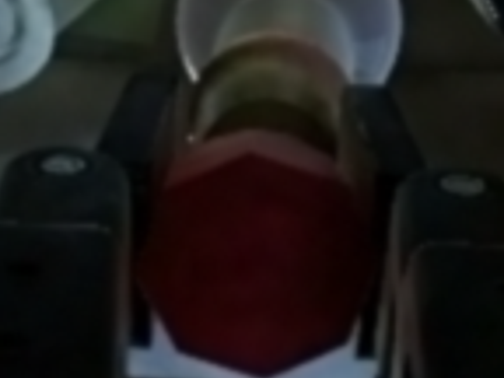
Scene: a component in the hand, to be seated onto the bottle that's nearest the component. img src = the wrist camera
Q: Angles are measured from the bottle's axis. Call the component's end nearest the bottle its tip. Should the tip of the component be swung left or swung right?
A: It should be swung right.

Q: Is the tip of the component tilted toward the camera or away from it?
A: away

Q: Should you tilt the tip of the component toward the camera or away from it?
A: toward

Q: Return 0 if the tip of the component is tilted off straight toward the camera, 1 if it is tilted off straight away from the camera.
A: 1
